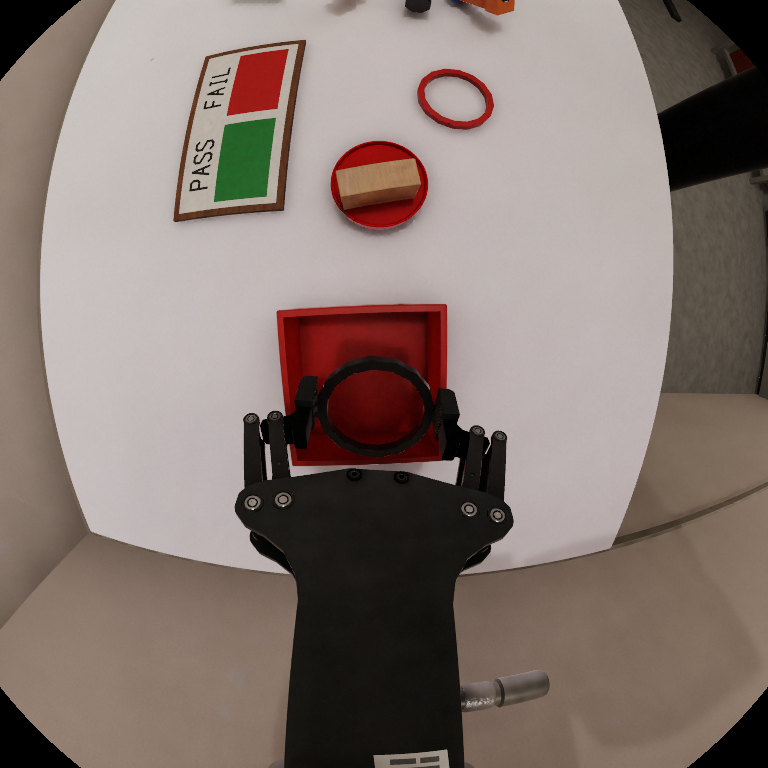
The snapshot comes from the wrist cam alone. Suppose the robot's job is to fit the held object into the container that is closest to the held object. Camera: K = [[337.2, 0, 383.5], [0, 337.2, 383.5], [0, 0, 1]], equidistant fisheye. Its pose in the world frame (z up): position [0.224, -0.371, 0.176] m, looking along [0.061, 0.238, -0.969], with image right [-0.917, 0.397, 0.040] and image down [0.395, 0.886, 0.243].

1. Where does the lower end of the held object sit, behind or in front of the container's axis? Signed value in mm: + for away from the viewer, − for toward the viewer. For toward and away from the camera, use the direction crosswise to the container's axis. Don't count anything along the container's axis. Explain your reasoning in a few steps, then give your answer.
Leading end at (375, 407), container at (364, 390)
Gap along the axis ≈ 19.7 mm
Pushed straight in, it lands at (374, 396)
Its miss has a component of 5.8 px away from the viewer
Scale that way ≈ 1.76 px/mm
Offset = 5.8 / 1.76 = 3.3 mm
=> 3.3
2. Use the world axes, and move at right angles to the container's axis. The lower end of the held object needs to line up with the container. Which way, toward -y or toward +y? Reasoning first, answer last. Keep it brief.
Move to the right ≈ -5.8 mm, along [-0.91, 0.41, 0.00]
Move away from the viewer ≈ -3.3 mm, along [0.41, 0.91, 0.00]
y: -5.8 × 0.41 + -3.3 × 0.91 = -5.4 mm
=> -y
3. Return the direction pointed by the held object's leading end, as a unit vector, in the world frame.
[-0.13, -0.24, -0.96]
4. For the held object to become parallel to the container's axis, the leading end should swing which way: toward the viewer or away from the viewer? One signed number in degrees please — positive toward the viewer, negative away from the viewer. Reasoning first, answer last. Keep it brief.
Leading end at (375, 407)
10 mm back along its center line: (375, 419)
If it were straight, that would be at (375, 414)
The difference has a component of 5.5 px away from the viewer
At about 2.02 px/mm, that's 5.5 / 2.02 = 2.7 mm
Its tail end leans asin(2.7 / 10) = 16° that way, so its leading end points toward the viewer
=> -16
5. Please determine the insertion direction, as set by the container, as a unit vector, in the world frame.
[0.00, 0.00, -1.00]
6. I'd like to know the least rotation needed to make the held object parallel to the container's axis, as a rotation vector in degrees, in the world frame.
[14, -8, 0]
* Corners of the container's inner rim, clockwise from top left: (282, 316), (441, 310), (439, 456), (297, 461)
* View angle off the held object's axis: 34 degrees
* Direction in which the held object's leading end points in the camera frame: [-0.01, -0.50, 0.87]
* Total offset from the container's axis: 6.7 mm
